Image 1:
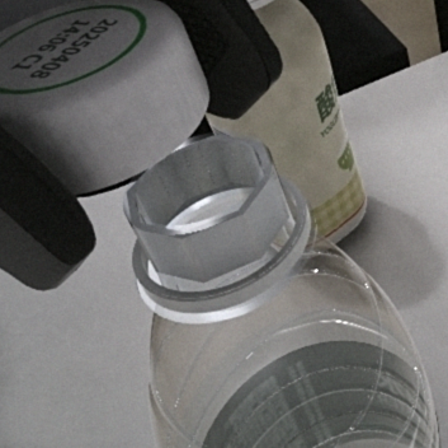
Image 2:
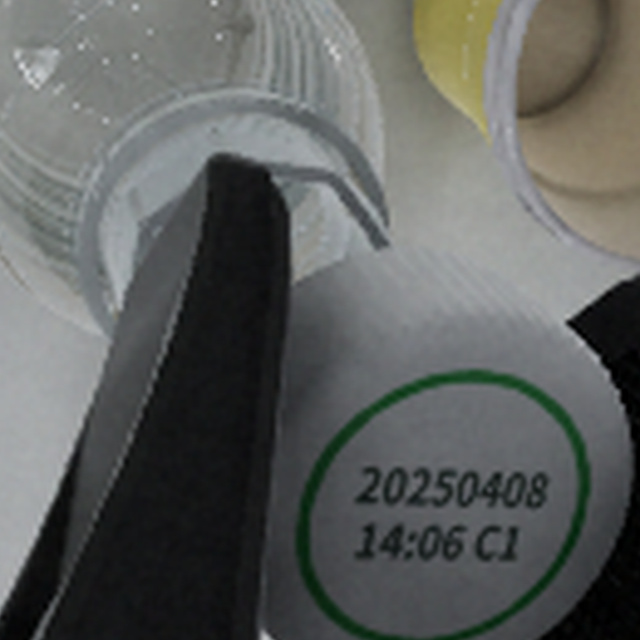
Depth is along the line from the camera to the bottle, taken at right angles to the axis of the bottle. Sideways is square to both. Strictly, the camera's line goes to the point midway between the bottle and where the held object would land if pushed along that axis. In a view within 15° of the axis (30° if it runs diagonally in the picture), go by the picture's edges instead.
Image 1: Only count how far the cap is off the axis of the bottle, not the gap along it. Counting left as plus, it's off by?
9 mm
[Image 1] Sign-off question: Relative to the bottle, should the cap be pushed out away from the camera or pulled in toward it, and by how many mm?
Out away from the camera, 1 mm
